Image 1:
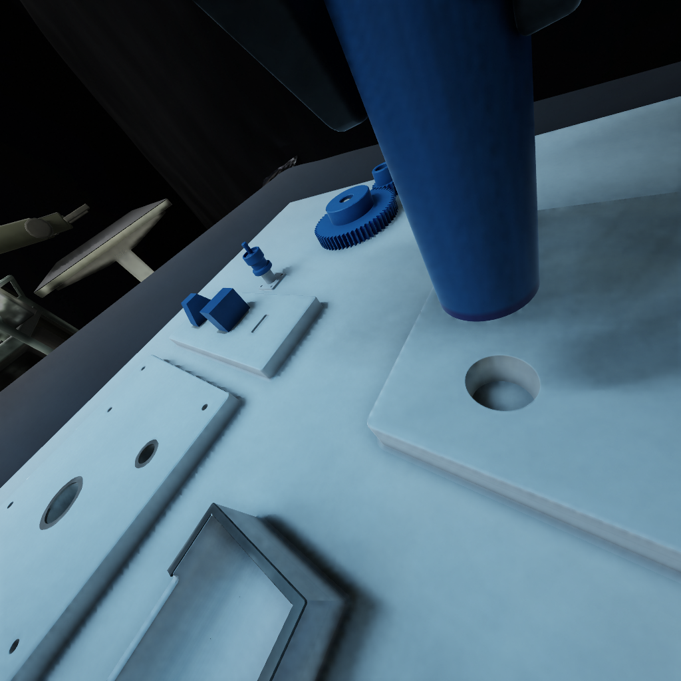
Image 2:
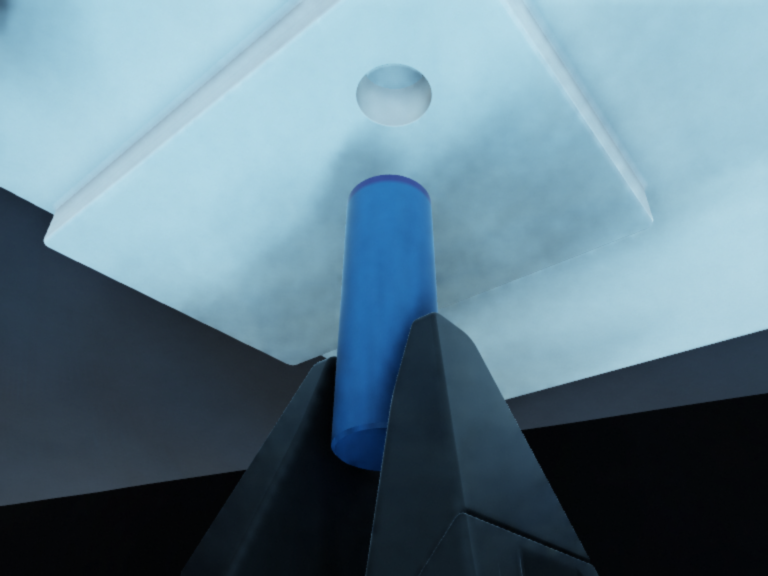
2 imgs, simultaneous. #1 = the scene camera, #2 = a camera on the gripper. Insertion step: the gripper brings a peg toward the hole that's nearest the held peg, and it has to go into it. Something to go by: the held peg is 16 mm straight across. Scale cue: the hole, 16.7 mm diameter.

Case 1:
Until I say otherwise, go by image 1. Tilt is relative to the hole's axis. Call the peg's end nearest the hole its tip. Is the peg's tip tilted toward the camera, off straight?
No.
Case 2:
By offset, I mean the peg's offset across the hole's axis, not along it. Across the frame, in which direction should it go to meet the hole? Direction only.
right
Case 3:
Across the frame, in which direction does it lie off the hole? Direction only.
left
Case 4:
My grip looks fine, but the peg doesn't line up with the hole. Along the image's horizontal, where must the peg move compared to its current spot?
To the right of it.
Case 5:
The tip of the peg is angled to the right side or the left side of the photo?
It is angled to the right side.
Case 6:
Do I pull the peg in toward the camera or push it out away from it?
Push it out away from the camera, 1.6 mm.
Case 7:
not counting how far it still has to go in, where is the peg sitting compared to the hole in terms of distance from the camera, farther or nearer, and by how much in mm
nearer, 1.6 mm
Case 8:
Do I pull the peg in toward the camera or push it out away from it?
Push it out away from the camera, 1.6 mm.
